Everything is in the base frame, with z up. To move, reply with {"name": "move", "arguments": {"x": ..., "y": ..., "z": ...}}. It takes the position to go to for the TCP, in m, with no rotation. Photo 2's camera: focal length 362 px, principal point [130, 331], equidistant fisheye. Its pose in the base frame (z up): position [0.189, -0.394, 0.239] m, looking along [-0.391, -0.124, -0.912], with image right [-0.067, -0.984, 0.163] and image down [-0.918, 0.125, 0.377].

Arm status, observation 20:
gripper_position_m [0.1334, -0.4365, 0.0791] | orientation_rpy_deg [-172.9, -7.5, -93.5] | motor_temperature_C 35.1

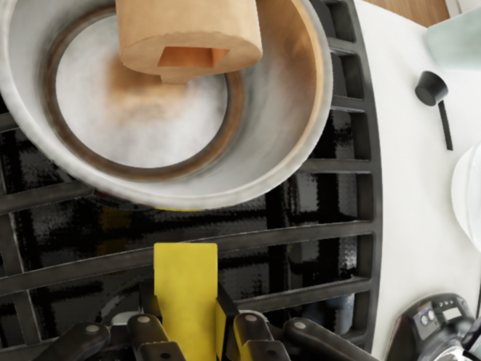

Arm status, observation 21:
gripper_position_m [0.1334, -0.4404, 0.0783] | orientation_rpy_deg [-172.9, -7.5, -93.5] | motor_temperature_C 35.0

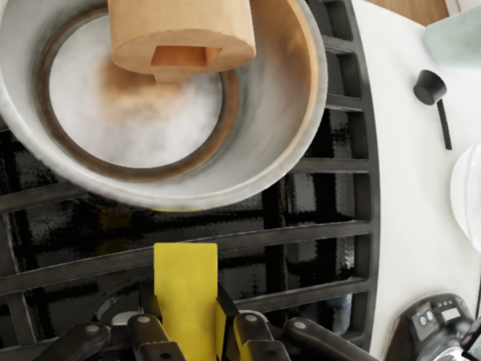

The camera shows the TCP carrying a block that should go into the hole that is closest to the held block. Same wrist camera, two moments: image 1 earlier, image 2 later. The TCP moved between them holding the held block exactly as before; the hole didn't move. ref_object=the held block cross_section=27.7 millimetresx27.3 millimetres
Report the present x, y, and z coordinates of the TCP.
[0.1334, -0.4404, 0.0783]
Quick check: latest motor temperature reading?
35.0 C
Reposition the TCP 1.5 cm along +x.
{"name": "move", "arguments": {"x": 0.1484, "y": -0.4404, "z": 0.0783}}
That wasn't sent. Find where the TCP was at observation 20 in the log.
[0.1334, -0.4365, 0.0791]
